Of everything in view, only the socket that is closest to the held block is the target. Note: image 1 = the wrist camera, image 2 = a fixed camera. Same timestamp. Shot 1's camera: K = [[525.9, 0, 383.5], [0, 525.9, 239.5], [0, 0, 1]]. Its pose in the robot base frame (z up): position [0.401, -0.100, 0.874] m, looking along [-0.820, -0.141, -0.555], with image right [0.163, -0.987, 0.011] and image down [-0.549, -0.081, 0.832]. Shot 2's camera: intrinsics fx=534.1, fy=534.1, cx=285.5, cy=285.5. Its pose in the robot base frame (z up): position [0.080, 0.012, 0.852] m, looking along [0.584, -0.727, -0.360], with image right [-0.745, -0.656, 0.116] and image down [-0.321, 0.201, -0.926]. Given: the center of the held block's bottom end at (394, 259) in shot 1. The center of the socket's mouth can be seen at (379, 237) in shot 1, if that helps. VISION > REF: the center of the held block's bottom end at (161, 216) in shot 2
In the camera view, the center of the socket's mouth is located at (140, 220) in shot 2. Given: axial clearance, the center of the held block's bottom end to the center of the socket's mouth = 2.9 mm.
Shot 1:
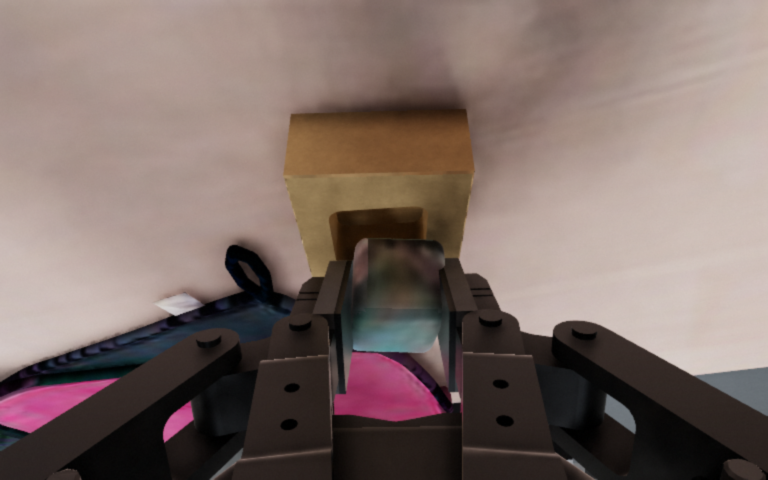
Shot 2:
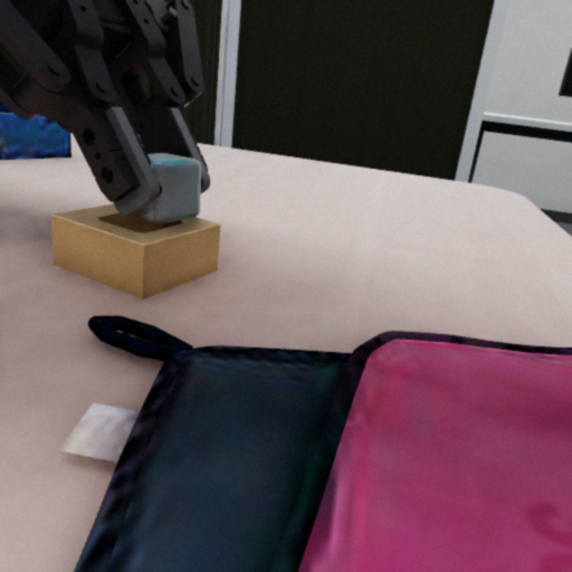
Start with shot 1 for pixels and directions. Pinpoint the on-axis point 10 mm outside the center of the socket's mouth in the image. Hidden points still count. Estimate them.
(379, 266)
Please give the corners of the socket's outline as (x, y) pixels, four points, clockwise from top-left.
(325, 208), (428, 206), (424, 262), (336, 264)
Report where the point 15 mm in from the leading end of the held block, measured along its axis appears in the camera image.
(395, 302)
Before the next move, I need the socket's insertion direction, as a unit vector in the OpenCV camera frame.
[-0.01, -0.83, 0.55]
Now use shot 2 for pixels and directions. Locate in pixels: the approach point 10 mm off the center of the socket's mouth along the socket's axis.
(141, 197)
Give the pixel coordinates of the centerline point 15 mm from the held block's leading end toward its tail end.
(161, 181)
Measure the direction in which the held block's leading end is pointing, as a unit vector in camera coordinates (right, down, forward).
[-0.07, 0.94, 0.34]
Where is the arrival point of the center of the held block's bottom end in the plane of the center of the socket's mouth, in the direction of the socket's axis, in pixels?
(161, 222)
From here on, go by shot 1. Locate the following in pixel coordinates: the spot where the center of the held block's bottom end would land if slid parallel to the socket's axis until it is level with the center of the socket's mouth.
(394, 251)
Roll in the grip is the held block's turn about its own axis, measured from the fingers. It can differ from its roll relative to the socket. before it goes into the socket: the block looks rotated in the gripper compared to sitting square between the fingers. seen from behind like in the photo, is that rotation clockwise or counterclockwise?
clockwise
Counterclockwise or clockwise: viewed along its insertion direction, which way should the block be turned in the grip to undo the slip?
It should be turned counterclockwise in the grip.
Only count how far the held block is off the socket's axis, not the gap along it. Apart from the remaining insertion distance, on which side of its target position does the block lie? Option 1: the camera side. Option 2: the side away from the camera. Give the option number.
2
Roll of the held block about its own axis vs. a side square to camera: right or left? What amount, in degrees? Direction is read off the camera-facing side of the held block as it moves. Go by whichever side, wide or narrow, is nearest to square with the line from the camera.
9° right
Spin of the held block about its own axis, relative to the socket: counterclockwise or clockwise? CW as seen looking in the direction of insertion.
Clockwise
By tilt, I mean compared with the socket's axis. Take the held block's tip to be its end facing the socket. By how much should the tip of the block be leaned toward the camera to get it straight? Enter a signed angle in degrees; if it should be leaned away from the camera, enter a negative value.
3°
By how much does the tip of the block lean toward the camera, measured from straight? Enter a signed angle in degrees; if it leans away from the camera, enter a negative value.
-3°
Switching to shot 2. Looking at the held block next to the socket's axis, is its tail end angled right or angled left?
Left
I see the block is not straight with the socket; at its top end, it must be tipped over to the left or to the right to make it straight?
It must be tipped to the right.
